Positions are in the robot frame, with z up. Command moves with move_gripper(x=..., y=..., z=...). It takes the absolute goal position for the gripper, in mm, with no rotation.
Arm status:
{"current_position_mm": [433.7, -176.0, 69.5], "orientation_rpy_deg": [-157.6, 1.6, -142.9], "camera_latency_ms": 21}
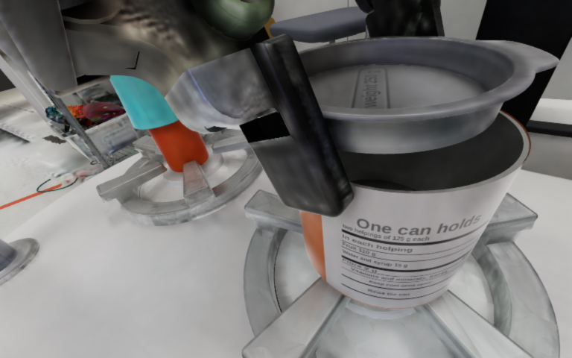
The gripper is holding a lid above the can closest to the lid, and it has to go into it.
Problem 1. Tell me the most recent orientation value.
[-157.6, 1.6, -142.9]
